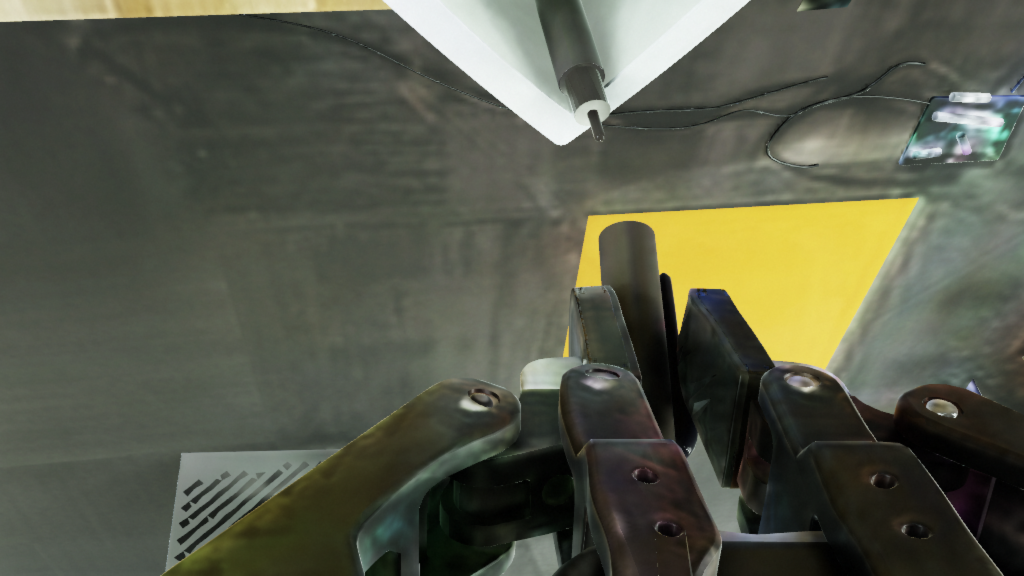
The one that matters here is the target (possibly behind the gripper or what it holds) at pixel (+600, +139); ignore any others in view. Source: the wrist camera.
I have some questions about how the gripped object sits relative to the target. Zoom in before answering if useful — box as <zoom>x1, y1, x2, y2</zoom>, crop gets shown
<zoom>440, 50, 770, 380</zoom>
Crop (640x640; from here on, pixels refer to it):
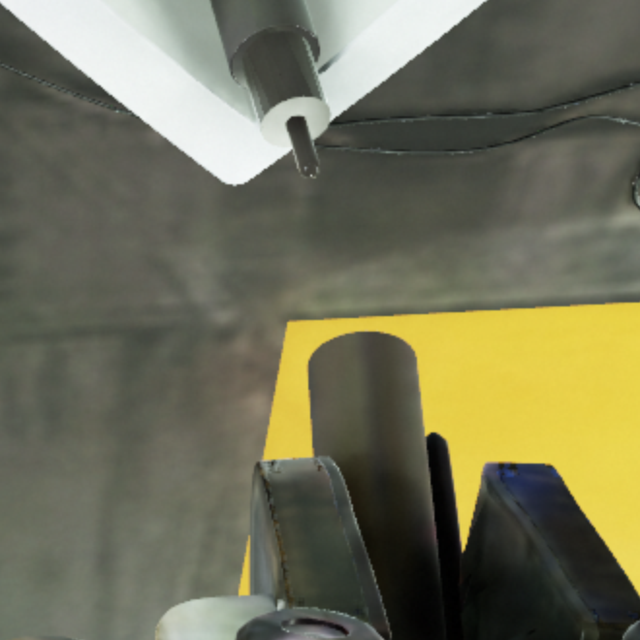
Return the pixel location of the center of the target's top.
[311, 173]
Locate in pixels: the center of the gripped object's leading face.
[361, 362]
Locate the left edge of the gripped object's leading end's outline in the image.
[308, 371]
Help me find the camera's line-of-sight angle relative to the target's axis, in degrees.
40°
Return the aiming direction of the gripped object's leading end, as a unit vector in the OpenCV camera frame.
[0.00, -0.84, 0.54]
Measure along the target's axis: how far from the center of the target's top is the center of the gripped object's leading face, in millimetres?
29.4 mm
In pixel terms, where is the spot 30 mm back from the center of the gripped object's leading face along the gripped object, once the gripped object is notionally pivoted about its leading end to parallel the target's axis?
[428, 567]
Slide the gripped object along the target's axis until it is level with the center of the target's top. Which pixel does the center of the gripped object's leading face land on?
[308, 199]
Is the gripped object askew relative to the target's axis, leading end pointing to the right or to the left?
right
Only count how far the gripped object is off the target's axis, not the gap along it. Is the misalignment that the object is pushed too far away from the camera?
Yes
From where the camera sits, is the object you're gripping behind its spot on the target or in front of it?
Behind
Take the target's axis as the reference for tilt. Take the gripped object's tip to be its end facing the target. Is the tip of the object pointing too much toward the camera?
Yes
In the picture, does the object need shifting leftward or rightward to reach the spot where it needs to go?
It needs shifting rightward.
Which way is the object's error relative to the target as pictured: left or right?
Left
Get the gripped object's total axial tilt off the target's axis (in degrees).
12°
